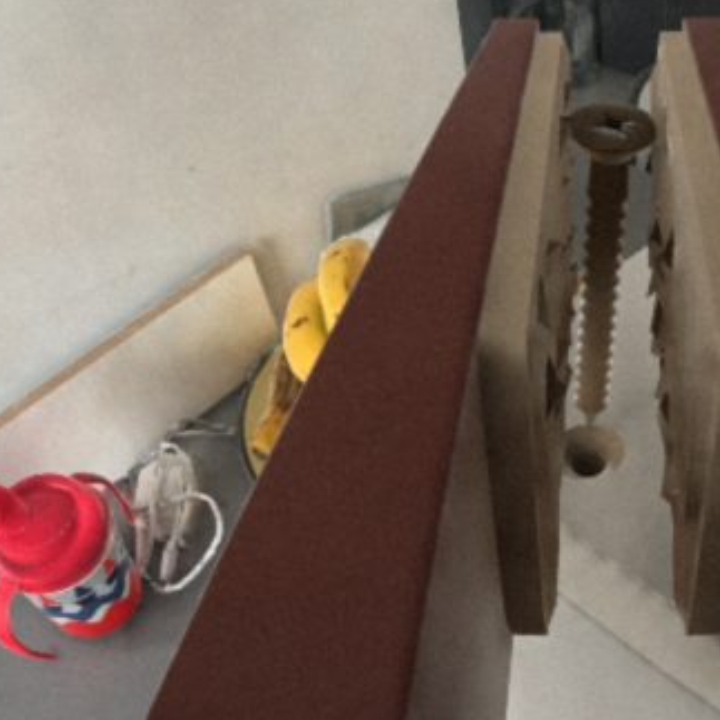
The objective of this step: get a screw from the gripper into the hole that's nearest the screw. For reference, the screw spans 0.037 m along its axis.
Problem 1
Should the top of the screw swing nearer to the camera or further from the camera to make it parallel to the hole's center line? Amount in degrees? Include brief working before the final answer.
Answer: If it were straight, the screw would be seen about 42° from end-on
It's seen about 40° from end-on
Its top leans 42 - 40 = 2° nearer to the camera, so its lower end points further from the camera
=> 2° further
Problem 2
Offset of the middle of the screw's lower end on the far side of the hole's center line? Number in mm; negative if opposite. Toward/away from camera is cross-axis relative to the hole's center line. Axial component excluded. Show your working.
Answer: Lower end at (588, 431), hole at (587, 451)
Gap along the axis ≈ 1.2 mm
Pushed straight in, it lands at (589, 438)
Its miss has a component of 13.0 px further from the camera
Scale that way ≈ 7.14 px/mm
Offset = 13.0 / 7.14 = 1.8 mm
=> 1.8
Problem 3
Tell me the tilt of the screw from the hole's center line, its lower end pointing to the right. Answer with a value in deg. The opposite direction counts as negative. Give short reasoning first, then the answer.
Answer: Lower end at (588, 431)
30 mm back along its center line: (607, 192)
If it were straight, that would be at (568, 187)
The difference has a component of 38.7 px to the right
At about 12.13 px/mm, that's 38.7 / 12.13 = 3.2 mm
Its top leans asin(3.2 / 30) = 6° that way, so its lower end points to the left
=> -6
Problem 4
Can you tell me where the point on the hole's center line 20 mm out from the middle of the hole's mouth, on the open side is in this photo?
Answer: (574, 305)
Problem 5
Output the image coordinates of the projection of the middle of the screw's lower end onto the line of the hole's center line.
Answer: (586, 444)
